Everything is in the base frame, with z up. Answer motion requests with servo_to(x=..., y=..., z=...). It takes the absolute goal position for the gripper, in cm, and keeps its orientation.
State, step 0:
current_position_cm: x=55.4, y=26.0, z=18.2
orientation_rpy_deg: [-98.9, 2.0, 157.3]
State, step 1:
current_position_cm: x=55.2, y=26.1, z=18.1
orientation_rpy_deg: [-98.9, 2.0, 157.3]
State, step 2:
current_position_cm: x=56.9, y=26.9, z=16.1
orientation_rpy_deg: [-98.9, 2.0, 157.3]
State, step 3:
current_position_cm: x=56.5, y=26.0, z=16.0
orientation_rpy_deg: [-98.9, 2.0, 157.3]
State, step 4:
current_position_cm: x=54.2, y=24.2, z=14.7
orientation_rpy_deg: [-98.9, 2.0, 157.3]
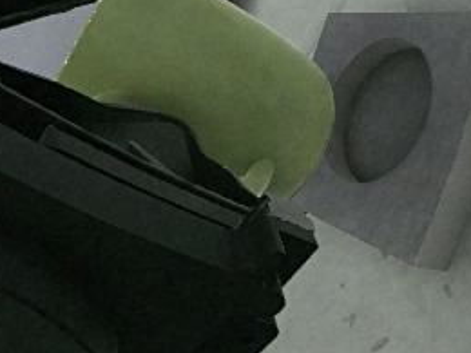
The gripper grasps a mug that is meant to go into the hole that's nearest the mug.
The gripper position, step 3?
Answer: x=56.5, y=26.0, z=16.0
